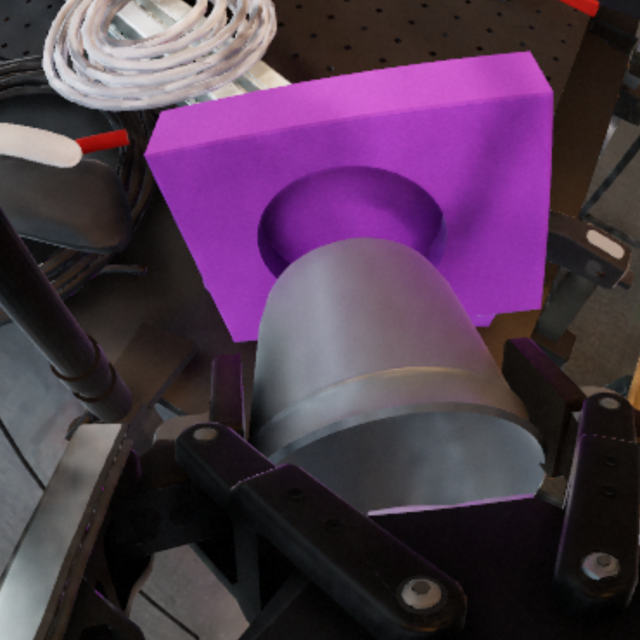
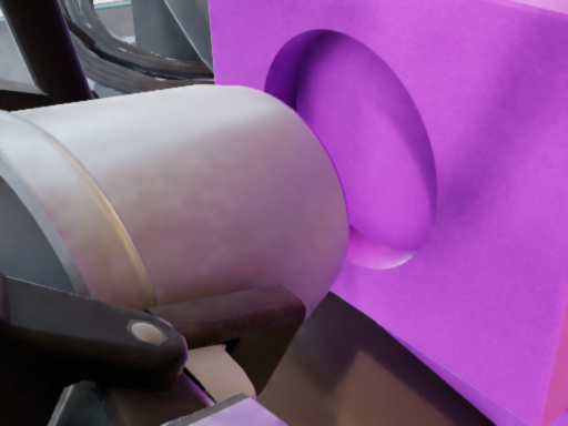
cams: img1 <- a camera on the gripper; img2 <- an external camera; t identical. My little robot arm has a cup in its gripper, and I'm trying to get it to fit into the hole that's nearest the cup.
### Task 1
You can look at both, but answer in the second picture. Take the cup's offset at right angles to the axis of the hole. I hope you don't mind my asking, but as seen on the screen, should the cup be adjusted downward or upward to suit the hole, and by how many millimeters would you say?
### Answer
Upward, 2 mm
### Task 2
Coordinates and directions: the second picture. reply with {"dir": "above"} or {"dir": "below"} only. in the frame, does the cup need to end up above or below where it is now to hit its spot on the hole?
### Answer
{"dir": "above"}
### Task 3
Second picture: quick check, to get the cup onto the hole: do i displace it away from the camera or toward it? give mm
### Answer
toward the camera, 2 mm
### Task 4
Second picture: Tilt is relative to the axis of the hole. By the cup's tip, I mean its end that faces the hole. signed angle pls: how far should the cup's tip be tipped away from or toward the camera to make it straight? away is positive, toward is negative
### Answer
-10°
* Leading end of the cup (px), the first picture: [354, 306]
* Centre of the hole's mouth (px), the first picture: [352, 242]
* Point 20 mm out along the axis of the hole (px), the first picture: [353, 285]
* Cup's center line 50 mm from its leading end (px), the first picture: [382, 433]
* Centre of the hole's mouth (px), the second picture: [340, 154]
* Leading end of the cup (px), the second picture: [260, 198]
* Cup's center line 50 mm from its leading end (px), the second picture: [91, 277]
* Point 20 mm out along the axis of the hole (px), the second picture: [281, 179]
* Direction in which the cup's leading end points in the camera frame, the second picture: [0.66, -0.33, 0.67]
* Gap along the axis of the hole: 27 mm
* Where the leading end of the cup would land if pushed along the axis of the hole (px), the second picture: [339, 163]
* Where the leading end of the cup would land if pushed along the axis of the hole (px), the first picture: [353, 248]
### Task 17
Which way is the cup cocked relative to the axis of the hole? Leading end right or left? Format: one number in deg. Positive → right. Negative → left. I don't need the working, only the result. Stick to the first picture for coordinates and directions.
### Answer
-8
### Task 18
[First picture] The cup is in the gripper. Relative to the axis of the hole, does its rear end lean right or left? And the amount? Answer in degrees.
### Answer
Right, 8°
